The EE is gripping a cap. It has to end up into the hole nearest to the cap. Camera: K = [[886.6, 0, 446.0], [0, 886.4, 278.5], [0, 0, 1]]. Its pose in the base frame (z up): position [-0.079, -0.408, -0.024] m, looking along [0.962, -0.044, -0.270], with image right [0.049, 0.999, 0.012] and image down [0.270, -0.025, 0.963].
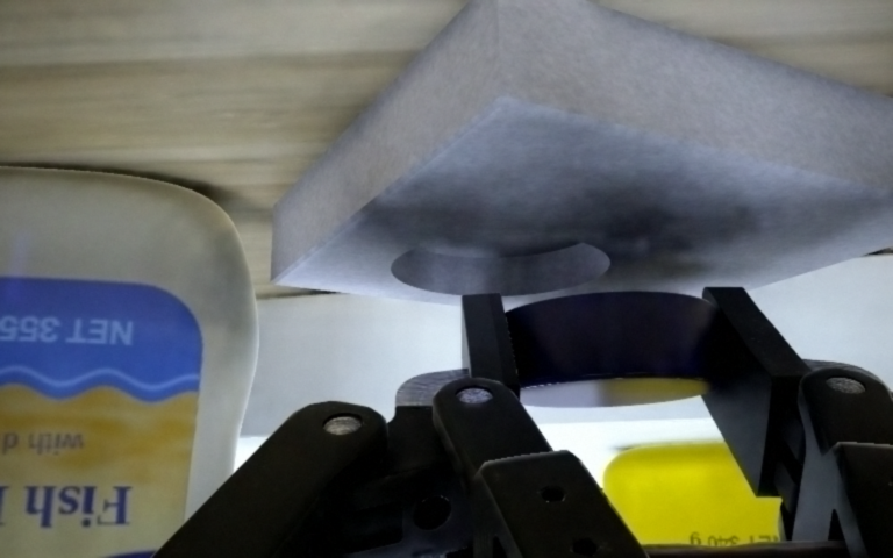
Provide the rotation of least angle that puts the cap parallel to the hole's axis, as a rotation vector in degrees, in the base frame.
[1, 0, 0]
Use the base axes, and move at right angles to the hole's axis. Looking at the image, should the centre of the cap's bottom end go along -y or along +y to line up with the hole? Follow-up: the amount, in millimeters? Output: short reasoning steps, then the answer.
Move right ≈ -18.7 mm, along [-0.08, 1.00, 0.00]
Move farther from the camera ≈ -1.9 mm, along [1.00, 0.08, 0.00]
y: -18.7 × 1.0 + -1.9 × 0.08 = -18.9 mm
So: -y, 18.9 mm
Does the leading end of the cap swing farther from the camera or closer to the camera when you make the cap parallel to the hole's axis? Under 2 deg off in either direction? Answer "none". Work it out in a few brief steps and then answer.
Leading end at (602, 317)
10 mm back along its center line: (606, 371)
If it were straight, that would be at (606, 371)
The difference has a component of 0.1 px farther from the camera
At about 0.95 px/mm, that's 0.1 / 0.95 = 0.1 mm
Its rear end leans asin(0.1 / 10) = 1° that way, so its leading end points closer to the camera
So: none
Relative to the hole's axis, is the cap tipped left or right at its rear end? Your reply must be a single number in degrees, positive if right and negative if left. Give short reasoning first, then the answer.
Leading end at (602, 317)
10 mm back along its center line: (606, 371)
If it were straight, that would be at (606, 371)
The difference has a component of 0.8 px right
At about 5.56 px/mm, that's 0.8 / 5.56 = 0.1 mm
Its rear end leans asin(0.1 / 10) = 1° that way, so its leading end points left
So: +1
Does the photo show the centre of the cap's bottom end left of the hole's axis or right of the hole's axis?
right
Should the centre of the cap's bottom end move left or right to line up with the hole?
left
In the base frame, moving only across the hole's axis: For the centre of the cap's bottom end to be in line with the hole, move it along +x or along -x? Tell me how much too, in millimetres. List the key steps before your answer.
Move right ≈ -18.7 mm, along [-0.08, 1.00, 0.00]
Move farther from the camera ≈ -1.9 mm, along [1.00, 0.08, 0.00]
x: -18.7 × -0.08 + -1.9 × 1.0 = -0.4 mm
So: -x, 0.4 mm
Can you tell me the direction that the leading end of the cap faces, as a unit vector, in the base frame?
[0.00, -0.02, -1.00]
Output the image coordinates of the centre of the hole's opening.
(499, 269)
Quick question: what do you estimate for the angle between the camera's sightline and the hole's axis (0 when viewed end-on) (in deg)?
74 deg
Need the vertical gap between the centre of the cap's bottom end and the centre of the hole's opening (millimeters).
9.7 mm
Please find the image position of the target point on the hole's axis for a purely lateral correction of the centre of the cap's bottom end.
(501, 319)
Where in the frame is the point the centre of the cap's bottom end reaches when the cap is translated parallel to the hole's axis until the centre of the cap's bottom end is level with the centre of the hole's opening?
(599, 267)
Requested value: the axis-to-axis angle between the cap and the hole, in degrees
1 deg
